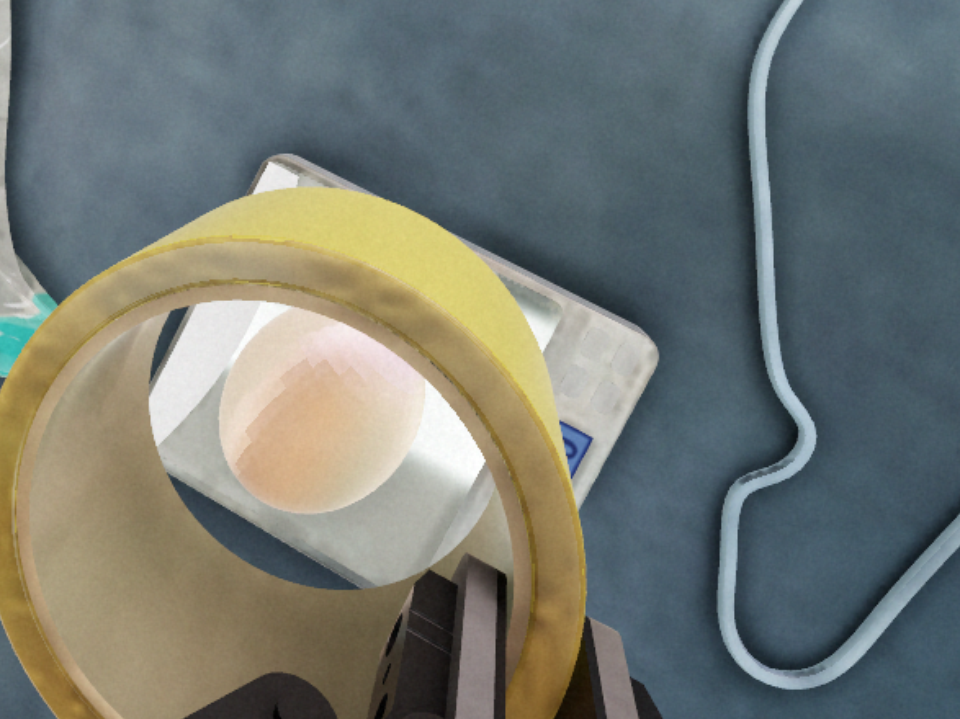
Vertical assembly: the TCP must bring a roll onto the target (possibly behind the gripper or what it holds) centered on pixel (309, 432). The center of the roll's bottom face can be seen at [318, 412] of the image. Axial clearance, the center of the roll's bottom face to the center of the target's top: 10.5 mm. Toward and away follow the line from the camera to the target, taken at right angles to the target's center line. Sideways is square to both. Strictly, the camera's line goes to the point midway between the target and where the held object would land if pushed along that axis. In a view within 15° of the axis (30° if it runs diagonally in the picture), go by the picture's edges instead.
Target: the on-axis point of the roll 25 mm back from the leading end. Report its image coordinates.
[293, 466]
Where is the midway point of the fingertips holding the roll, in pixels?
[516, 666]
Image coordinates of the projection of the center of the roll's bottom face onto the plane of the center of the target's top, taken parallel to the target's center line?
[324, 397]
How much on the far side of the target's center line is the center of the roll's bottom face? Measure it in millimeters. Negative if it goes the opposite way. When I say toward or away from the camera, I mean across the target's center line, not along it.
-9
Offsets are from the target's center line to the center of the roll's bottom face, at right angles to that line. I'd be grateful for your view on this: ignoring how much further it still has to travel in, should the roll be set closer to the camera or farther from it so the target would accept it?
farther
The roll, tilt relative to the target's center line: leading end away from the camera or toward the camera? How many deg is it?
6° toward
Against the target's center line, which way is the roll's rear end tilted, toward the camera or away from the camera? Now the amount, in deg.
6° away
